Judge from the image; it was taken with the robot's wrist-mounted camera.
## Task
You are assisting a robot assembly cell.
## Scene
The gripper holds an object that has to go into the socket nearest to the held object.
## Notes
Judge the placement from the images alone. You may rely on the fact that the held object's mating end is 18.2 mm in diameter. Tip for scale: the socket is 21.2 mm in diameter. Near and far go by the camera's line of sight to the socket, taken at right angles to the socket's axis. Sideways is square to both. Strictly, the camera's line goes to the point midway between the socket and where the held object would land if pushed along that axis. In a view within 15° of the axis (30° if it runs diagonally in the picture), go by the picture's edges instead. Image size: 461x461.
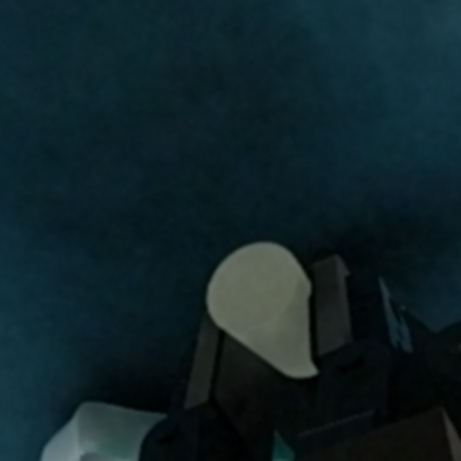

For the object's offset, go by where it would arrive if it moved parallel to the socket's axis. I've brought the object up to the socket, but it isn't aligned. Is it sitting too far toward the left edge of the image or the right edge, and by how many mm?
The left edge, 0.8 mm

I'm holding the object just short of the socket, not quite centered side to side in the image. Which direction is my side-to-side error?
Leftward.

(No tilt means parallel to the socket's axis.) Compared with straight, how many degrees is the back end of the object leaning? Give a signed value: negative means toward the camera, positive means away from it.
-4°
